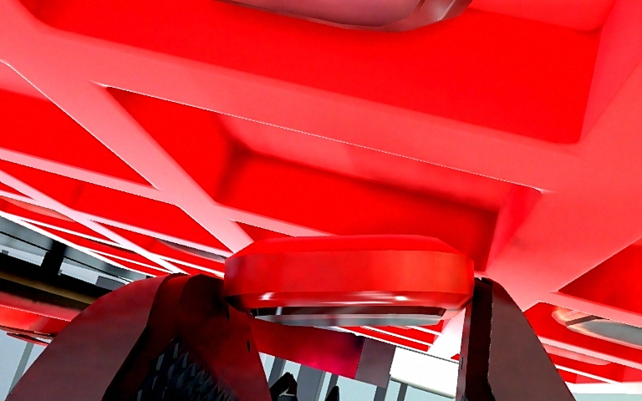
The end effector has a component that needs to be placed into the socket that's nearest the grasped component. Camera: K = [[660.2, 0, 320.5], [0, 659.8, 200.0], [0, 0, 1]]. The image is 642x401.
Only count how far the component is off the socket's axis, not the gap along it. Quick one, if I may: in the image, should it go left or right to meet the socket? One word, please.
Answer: left
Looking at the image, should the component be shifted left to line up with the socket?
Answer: Yes
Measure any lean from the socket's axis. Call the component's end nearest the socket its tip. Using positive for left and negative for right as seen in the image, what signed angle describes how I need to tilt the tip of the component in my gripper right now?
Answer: -16°
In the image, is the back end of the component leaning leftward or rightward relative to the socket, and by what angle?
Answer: Rightward, 16°
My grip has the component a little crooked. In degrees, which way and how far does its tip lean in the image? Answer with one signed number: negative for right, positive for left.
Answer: 16°
